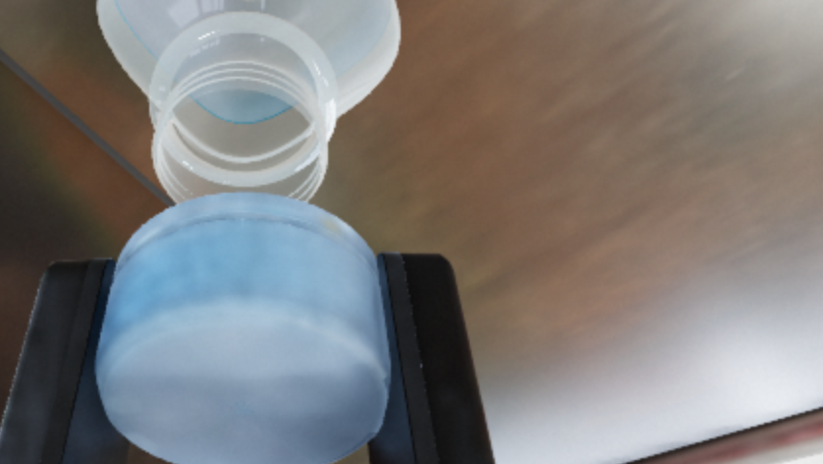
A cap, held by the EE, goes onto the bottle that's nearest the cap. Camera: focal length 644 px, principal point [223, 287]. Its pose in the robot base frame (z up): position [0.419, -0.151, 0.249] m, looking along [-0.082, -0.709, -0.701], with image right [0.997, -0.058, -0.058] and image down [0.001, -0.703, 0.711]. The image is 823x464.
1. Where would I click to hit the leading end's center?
[247, 294]
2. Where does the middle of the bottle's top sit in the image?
[239, 163]
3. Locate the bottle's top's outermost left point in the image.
[151, 158]
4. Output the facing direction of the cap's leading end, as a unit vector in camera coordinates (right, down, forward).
[0.06, -0.72, 0.69]
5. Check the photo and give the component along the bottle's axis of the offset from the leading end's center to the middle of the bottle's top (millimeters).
30
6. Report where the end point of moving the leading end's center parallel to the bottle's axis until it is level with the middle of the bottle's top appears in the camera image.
[254, 149]
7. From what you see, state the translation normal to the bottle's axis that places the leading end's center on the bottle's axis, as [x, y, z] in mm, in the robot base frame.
[-2.3, -2.4, 0.0]
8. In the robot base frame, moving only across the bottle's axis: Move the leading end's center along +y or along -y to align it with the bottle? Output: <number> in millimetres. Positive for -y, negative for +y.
2
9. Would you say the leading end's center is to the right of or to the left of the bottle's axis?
Right
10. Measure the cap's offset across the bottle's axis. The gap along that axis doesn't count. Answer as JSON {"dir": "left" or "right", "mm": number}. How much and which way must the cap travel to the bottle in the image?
{"dir": "left", "mm": 2}
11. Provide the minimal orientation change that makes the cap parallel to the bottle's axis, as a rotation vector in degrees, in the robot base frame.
[-1, 0, 0]
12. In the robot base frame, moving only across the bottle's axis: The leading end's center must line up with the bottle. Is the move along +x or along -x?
-x
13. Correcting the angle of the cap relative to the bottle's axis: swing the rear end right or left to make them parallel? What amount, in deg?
0°
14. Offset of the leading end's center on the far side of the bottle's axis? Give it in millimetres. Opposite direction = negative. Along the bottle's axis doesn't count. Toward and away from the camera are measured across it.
-3
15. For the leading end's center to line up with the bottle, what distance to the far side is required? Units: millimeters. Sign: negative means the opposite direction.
3
